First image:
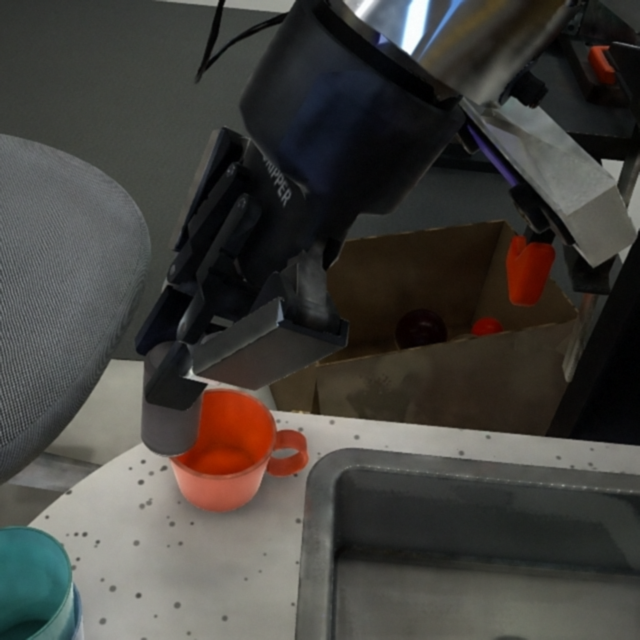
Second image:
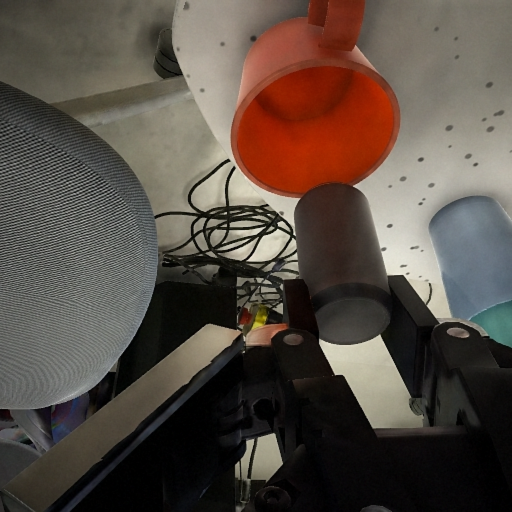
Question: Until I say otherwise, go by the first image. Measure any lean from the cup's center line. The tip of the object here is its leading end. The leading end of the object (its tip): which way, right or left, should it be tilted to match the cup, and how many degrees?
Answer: Right, 5°

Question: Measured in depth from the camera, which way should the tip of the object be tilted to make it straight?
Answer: Away from the camera

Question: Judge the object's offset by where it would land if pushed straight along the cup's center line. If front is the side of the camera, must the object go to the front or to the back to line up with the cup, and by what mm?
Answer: To the back, 9.5 mm.

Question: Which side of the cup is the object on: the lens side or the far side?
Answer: the lens side

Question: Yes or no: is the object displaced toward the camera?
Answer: Yes

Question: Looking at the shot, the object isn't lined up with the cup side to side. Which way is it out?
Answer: Left
